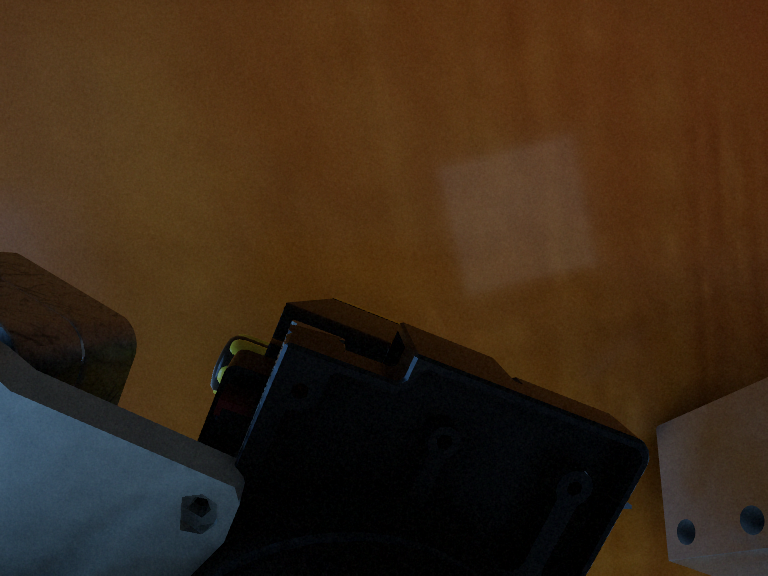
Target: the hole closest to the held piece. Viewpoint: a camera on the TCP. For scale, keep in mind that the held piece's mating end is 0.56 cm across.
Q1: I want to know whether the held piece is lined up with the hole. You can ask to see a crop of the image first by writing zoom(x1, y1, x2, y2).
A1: zoom(600, 446, 730, 576)
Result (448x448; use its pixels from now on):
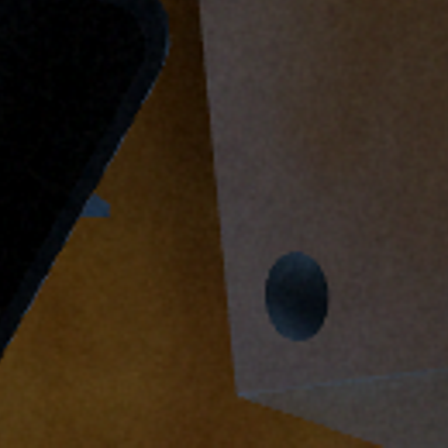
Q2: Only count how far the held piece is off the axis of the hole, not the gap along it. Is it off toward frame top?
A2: Yes
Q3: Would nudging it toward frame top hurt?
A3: Yes
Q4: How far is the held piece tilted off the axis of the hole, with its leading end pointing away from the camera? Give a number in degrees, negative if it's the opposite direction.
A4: 5.9
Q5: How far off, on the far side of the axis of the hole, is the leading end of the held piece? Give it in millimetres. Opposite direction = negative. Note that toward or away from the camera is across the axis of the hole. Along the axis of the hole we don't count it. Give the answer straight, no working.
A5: -2
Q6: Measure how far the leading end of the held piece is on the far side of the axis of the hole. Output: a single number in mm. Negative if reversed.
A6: -2
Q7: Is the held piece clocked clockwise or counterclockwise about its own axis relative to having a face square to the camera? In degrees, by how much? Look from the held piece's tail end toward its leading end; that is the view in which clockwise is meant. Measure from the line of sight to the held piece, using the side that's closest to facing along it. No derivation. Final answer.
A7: 22.2° counterclockwise
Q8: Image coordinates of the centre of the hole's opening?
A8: (296, 296)
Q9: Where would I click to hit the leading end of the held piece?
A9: (106, 211)
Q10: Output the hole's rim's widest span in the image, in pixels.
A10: 90
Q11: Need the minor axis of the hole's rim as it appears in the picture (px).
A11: 64
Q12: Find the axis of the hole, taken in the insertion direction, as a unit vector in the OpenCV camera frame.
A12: [0.94, 0.35, 0.06]
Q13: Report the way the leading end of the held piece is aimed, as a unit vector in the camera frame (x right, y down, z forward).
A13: [0.92, 0.37, 0.16]
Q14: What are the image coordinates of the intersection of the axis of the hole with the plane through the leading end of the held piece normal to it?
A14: (94, 224)
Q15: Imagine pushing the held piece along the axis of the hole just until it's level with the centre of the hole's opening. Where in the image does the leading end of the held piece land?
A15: (309, 283)
